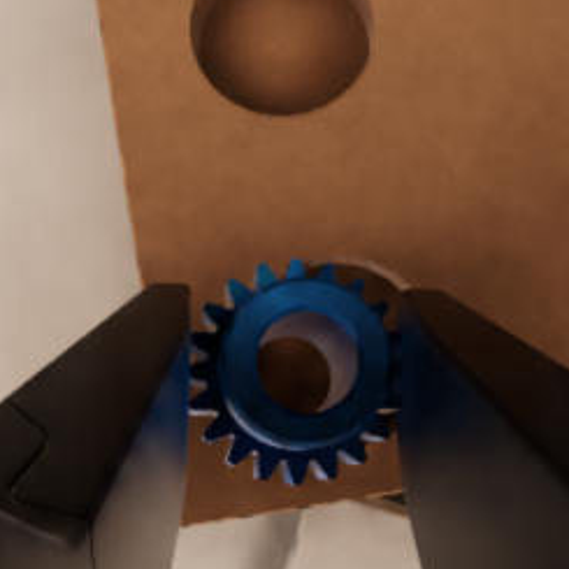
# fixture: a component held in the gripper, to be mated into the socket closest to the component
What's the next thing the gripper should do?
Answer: Swing the component's tail end 6° to the left and 6° toward the bottom of the picture, pivoting on its leading end. Shift the component 6.1 mm to the right and 2.6 mm toward the top of the picture. Then push it straight in.
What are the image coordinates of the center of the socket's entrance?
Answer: (339, 352)
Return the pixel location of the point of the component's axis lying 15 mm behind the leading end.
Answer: (301, 366)
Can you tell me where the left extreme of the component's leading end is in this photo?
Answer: (184, 378)
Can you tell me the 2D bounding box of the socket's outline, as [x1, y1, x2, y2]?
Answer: [243, 256, 436, 449]
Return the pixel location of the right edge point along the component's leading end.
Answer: (391, 379)
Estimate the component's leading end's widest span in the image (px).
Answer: 208
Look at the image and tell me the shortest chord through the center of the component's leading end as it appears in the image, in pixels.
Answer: 204
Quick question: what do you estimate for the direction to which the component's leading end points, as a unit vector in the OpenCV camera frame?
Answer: [0.00, 0.16, 0.99]
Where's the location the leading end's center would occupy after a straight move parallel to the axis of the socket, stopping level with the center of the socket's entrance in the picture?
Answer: (291, 373)
